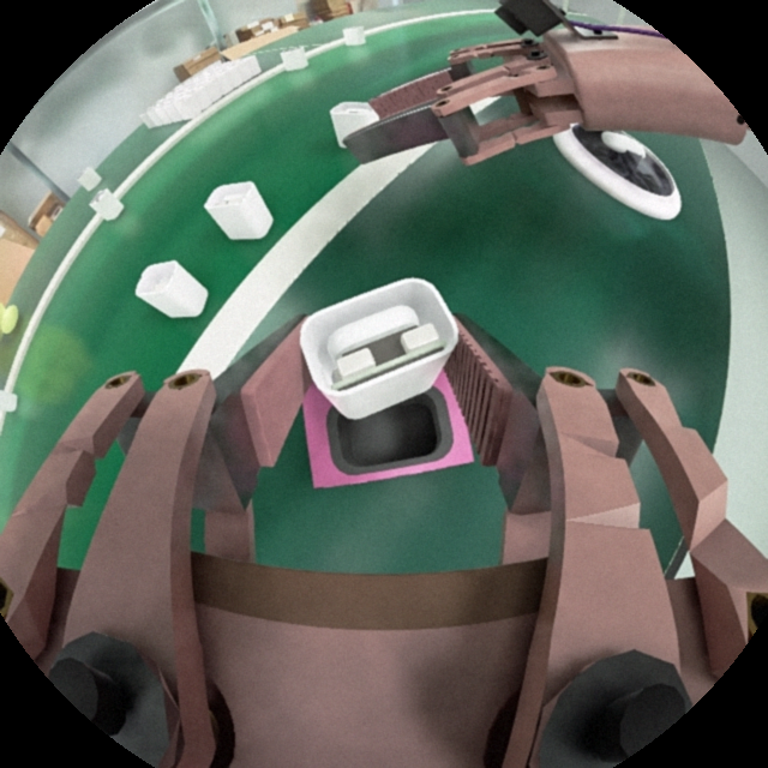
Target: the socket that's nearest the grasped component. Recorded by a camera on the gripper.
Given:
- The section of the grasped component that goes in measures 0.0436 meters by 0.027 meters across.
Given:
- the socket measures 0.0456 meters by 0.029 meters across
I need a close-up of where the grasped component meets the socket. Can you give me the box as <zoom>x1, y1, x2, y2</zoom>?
<zoom>160, 270, 450, 560</zoom>
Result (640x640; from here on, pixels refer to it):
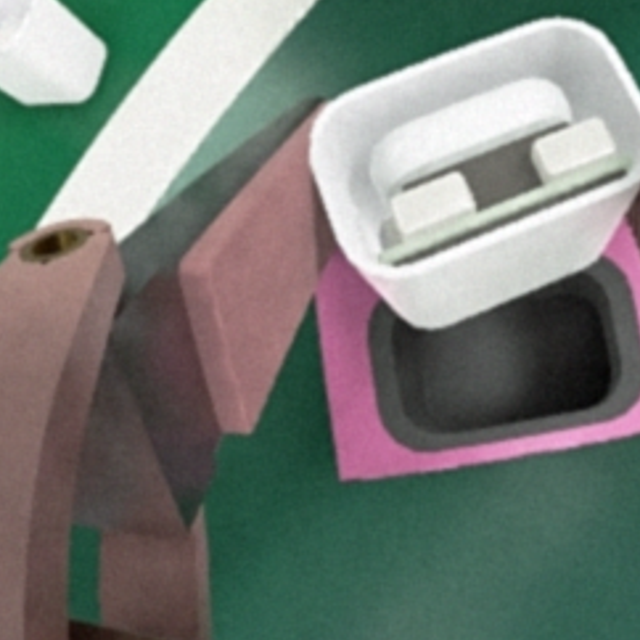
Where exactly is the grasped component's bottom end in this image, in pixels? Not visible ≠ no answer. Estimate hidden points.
(488, 236)
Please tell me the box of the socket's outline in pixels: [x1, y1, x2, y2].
[391, 270, 621, 433]
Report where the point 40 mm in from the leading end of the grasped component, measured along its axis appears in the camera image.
(483, 153)
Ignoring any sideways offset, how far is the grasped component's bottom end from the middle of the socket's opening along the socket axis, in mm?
Unclear from nearly end-on: roughly 0 to 15 mm. A look from the side would help.
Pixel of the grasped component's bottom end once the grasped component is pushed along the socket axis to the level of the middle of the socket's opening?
(494, 251)
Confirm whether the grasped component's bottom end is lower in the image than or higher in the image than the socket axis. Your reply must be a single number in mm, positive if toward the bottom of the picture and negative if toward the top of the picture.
-21.0
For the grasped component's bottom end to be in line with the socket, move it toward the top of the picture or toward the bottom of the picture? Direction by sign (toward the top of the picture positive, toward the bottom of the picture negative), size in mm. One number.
-21.0
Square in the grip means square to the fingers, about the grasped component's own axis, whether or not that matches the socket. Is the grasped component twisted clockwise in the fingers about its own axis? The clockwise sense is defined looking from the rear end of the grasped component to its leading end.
No
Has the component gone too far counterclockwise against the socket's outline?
Yes
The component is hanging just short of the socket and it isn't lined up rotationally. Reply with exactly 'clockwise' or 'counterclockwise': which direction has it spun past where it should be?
counterclockwise
